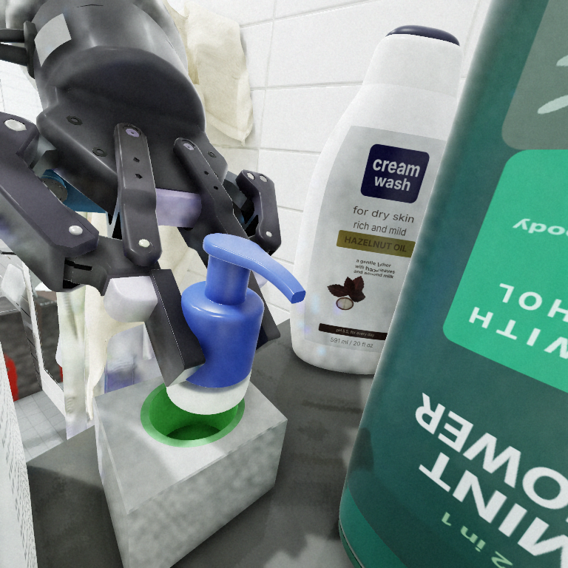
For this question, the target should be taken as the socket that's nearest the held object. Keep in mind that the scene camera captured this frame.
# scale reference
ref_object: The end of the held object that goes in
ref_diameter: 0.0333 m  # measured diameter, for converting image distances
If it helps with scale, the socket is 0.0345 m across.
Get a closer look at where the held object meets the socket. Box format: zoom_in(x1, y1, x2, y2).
zoom_in(50, 210, 360, 520)
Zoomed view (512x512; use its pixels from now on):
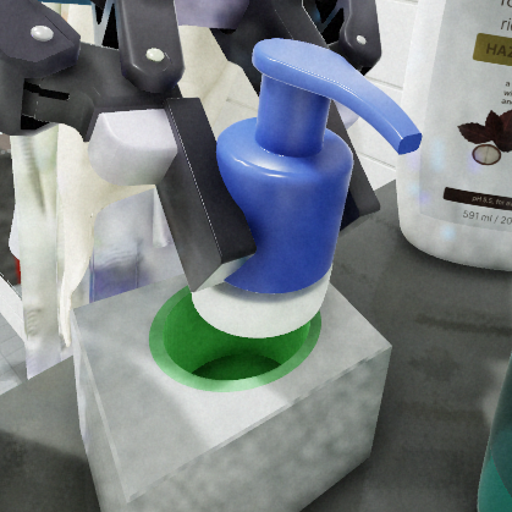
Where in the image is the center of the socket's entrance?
[240, 320]
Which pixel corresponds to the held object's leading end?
[260, 286]
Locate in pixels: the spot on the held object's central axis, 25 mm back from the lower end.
[274, 204]
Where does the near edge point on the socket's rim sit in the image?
[234, 381]
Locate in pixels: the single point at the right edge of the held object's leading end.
[324, 287]
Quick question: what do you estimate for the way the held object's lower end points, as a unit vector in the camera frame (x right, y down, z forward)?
[-0.23, 0.90, 0.37]
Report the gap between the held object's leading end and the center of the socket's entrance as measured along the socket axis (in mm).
6.5
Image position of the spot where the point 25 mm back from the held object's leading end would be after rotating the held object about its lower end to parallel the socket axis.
[267, 200]
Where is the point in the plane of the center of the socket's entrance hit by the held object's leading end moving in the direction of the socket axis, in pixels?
[259, 306]
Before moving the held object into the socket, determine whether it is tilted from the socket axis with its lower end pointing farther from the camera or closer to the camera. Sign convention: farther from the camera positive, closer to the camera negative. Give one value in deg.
4
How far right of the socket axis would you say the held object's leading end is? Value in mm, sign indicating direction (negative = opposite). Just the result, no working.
4.5
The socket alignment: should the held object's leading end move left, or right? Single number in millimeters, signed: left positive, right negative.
4.5
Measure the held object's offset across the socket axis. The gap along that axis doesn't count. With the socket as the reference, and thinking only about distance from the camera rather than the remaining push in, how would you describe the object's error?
Further from the camera than the target
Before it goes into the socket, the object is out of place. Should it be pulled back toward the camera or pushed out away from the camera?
Pulled back
